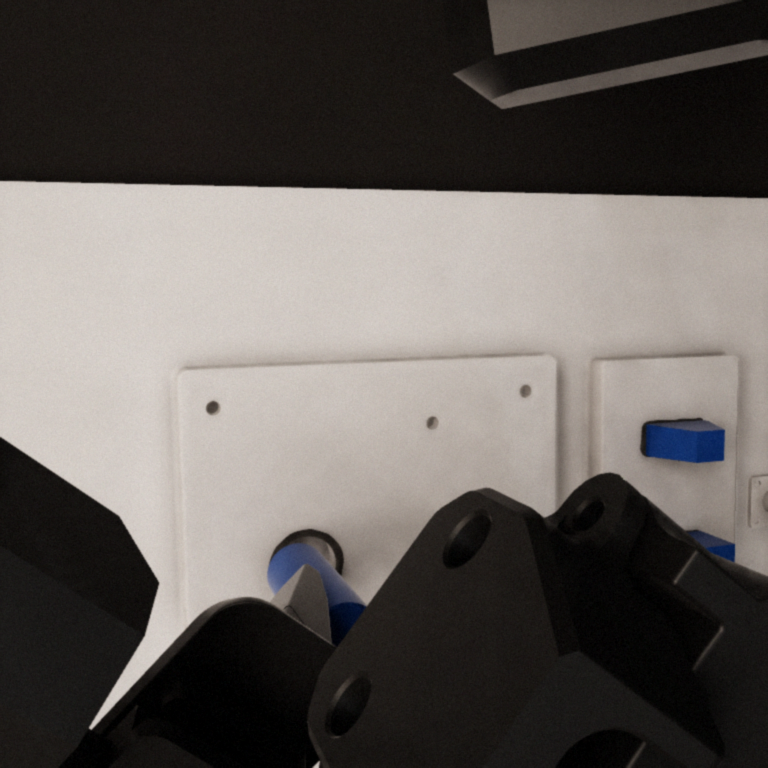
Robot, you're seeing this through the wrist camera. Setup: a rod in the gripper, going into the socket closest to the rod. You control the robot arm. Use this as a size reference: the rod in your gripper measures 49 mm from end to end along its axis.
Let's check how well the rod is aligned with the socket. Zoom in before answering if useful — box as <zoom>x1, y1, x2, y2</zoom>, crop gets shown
<zoom>220, 480, 380, 640</zoom>
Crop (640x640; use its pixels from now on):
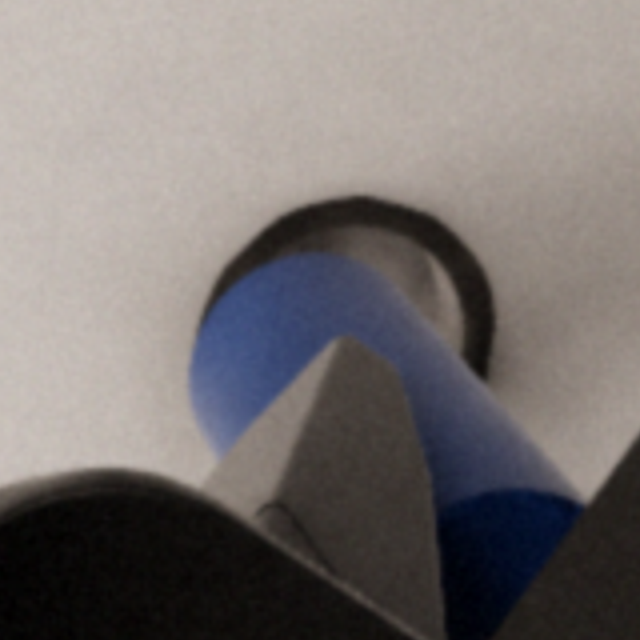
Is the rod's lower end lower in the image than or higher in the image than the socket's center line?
Higher
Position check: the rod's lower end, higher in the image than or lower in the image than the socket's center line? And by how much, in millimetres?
Higher, 0.9 mm
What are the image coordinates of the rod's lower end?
(307, 369)
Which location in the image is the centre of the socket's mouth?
(345, 348)
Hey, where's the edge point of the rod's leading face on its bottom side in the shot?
(308, 487)
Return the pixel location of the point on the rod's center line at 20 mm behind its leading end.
(377, 465)
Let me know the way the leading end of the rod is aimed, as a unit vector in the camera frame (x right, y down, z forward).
[-0.31, -0.09, 0.95]
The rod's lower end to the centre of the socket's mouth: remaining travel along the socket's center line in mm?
6.7 mm
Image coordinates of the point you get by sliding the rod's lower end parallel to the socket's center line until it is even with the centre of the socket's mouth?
(285, 340)
